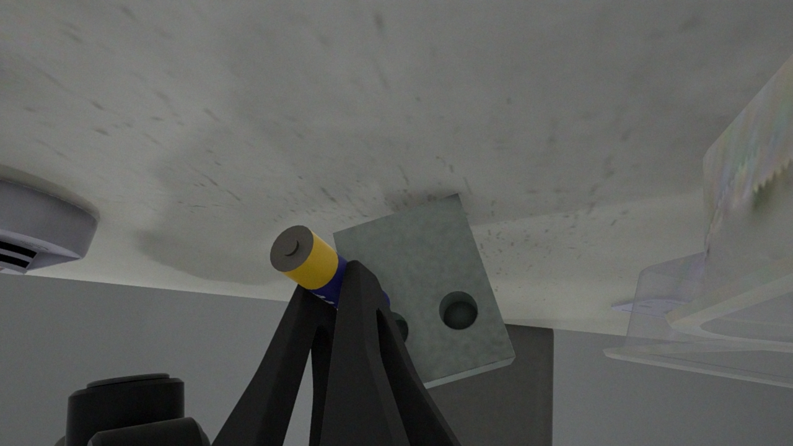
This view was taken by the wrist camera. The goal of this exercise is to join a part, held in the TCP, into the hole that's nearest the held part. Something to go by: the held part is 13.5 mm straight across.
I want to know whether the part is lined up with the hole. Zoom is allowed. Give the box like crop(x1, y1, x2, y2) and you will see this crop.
crop(290, 230, 440, 380)
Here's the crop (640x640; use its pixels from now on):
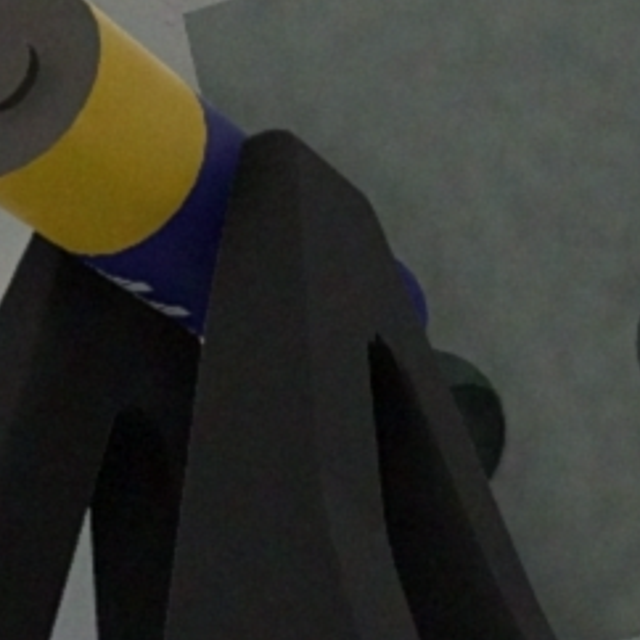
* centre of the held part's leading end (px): (352, 332)
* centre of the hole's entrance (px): (424, 431)
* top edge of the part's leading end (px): (360, 253)
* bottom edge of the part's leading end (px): (345, 414)
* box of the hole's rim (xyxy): [344, 349, 505, 516]
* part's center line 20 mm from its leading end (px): (232, 243)
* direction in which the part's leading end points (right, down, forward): [0.40, 0.47, 0.79]
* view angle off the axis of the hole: 14°
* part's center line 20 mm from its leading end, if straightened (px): (288, 281)
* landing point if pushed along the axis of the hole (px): (406, 374)
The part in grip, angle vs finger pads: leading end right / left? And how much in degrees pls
0°
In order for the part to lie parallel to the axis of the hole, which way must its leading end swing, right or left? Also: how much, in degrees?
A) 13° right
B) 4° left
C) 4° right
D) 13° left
D
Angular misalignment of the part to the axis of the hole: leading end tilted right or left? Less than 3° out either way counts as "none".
right
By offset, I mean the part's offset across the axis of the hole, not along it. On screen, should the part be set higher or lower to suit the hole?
lower
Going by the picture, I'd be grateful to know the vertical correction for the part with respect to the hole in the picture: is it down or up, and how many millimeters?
Down, 5.1 mm
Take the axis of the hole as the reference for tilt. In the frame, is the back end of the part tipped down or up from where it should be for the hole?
up
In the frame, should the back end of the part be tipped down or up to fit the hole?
down
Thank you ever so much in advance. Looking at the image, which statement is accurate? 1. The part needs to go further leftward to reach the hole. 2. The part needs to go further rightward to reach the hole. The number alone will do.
2
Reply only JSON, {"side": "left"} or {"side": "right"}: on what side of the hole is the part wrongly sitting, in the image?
{"side": "left"}
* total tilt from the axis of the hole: 16°
